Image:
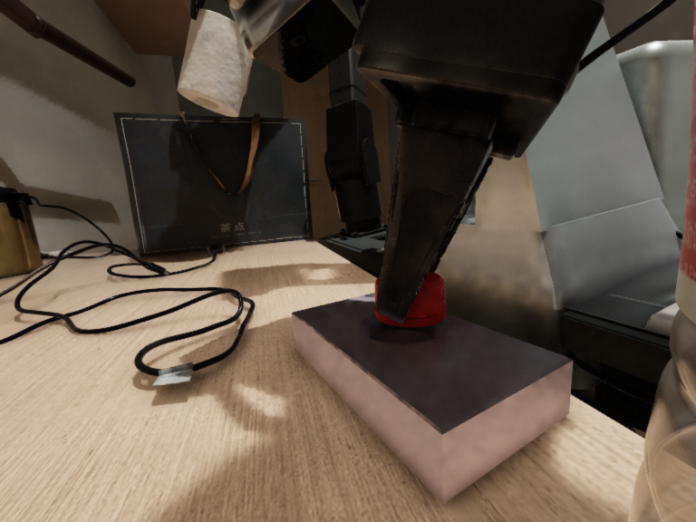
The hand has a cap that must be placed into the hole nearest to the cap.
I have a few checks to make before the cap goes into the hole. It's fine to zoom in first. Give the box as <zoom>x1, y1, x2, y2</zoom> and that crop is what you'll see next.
<zoom>290, 250, 500, 460</zoom>
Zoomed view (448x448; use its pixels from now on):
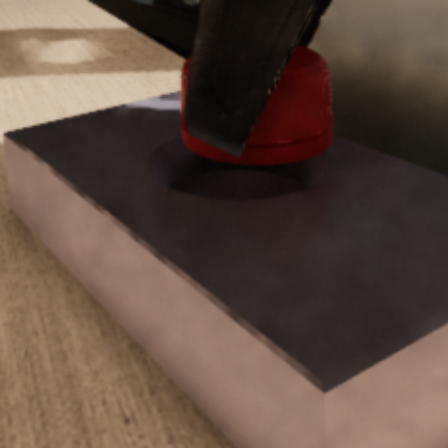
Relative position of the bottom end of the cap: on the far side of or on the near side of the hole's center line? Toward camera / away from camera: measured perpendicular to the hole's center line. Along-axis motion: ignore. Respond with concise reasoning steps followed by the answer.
Bottom at (256, 135), hole at (236, 159)
Gap along the axis ≈ 3.5 mm
Pushed straight in, it lands at (256, 151)
Its miss has a component of 8.1 px to the far side
Scale that way ≈ 1.87 px/mm
Offset = 8.1 / 1.87 = 4.3 mm
Answer: Far side
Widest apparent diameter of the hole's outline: 182 px
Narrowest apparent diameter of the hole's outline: 71 px
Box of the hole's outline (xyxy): [147, 128, 329, 199]
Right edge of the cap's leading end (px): (332, 135)
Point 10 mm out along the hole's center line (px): (234, 113)
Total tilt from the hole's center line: 0°
